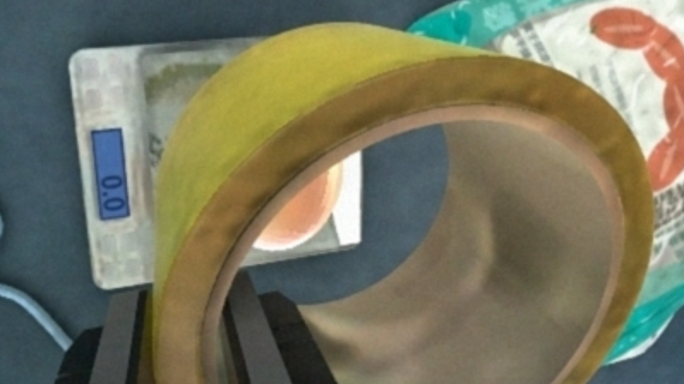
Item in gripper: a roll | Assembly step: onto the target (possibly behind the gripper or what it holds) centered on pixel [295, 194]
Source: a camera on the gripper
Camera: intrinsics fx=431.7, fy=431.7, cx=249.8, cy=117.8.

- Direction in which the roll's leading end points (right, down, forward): [-0.20, -0.31, 0.93]
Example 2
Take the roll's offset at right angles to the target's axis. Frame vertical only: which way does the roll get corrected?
Toward the bottom
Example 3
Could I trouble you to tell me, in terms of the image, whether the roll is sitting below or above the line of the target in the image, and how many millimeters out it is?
Above, 4.9 mm
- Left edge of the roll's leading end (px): (154, 206)
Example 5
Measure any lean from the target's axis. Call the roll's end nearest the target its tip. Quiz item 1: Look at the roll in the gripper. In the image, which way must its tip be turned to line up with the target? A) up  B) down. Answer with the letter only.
B
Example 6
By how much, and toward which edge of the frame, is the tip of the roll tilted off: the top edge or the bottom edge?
9° toward the top edge
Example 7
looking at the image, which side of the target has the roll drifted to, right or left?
right
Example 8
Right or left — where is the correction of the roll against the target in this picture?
Left
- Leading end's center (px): (327, 194)
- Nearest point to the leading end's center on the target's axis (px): (310, 210)
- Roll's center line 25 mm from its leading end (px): (364, 241)
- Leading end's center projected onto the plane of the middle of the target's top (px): (310, 179)
